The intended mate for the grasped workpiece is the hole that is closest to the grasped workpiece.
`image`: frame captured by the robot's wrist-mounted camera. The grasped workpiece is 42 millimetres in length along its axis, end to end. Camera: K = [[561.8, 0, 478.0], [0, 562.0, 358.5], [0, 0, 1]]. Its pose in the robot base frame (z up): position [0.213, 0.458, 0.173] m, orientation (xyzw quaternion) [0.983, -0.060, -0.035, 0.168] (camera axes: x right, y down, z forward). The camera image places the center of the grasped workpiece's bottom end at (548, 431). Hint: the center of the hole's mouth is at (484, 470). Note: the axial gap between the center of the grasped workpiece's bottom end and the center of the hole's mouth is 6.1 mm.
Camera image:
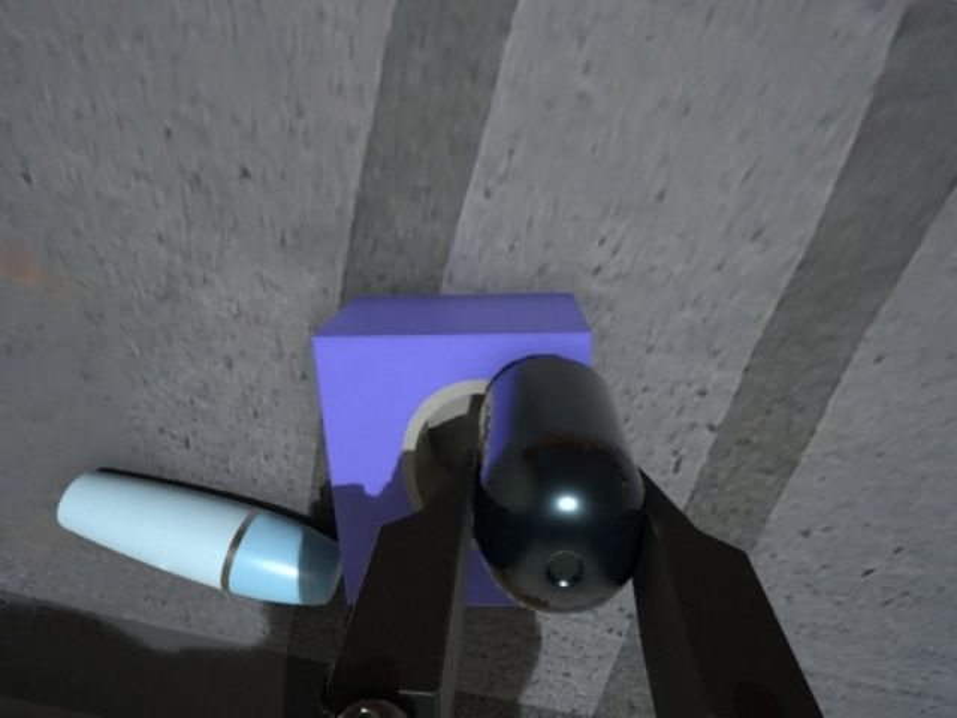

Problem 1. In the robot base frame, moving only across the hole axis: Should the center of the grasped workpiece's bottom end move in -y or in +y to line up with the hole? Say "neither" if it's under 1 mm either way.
-y
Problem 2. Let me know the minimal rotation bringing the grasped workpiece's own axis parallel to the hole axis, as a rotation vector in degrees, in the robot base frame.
[-4, 1, 0]
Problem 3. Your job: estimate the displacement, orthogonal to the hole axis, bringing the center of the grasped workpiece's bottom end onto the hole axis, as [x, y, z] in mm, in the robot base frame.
[-16.4, -12.0, 0.0]
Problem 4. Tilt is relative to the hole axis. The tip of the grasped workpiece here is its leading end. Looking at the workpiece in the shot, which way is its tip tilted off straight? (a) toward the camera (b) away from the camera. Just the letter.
a
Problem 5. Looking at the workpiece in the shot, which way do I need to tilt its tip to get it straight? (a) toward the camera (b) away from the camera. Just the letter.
b
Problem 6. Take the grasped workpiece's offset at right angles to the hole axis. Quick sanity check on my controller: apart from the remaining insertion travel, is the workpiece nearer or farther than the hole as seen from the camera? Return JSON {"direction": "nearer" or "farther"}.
{"direction": "nearer"}
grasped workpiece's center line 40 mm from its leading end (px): (564, 562)
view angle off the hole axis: 31°
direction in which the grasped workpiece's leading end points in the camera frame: [0.05, -0.41, 0.91]
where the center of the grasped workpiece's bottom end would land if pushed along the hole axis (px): (546, 419)
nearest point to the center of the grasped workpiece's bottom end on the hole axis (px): (483, 483)
